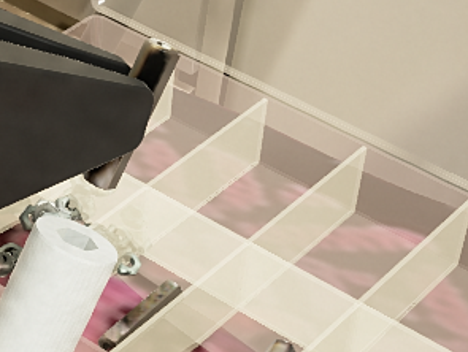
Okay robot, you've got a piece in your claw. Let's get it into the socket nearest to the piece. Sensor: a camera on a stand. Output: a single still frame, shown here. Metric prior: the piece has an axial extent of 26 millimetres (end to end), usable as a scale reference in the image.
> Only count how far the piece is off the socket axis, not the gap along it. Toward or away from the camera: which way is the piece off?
Toward the camera
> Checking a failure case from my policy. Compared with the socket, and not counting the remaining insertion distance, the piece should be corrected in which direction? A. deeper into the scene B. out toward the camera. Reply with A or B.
A
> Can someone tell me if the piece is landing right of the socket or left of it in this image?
It's landing left of it.
